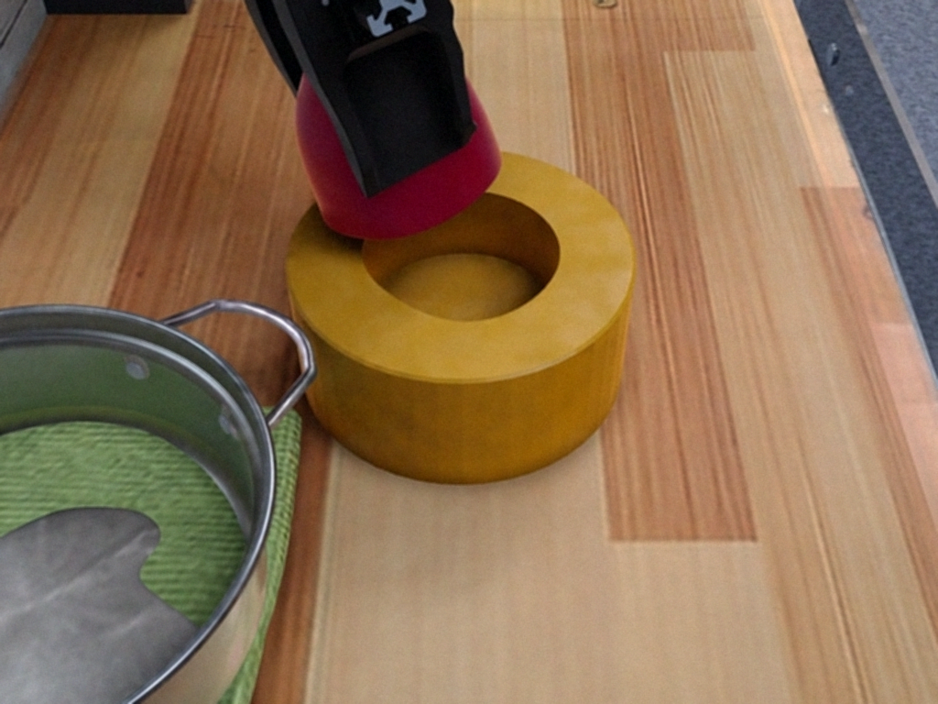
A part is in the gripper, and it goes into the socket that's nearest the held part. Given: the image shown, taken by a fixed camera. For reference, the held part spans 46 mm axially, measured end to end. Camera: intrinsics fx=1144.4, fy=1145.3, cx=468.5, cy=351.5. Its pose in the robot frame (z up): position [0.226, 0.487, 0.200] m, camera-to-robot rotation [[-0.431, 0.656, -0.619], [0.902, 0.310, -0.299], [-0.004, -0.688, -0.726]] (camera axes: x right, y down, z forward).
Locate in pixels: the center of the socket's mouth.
(460, 251)

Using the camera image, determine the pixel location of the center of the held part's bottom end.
(411, 188)

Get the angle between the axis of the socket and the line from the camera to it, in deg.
48

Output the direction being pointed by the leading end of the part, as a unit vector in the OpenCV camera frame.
[0.31, 0.76, 0.57]

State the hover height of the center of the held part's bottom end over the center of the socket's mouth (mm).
8

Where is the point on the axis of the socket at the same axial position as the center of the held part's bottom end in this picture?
(460, 225)

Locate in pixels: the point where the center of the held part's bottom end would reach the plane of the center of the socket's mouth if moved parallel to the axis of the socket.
(413, 214)

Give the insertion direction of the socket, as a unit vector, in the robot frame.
[0.00, 0.00, -1.00]

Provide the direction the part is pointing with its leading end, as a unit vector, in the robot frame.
[0.02, 0.35, -0.94]

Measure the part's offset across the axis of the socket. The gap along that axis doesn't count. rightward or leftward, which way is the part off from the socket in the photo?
leftward

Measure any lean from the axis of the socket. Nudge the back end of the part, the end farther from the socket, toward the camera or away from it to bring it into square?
Toward the camera

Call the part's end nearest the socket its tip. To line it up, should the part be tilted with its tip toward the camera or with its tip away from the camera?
Tilt it 11° with its tip away from the camera.

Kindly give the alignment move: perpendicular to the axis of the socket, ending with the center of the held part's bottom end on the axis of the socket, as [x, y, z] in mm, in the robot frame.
[6.7, 15.2, 0.0]

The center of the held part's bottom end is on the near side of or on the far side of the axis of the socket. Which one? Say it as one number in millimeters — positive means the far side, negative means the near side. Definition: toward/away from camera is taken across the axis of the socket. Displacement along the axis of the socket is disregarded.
+13

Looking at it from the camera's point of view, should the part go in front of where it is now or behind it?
front

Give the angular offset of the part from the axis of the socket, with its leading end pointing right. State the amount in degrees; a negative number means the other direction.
+18

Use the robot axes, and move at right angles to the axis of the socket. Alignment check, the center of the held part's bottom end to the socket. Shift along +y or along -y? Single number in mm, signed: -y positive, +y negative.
-15

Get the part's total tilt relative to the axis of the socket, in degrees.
21
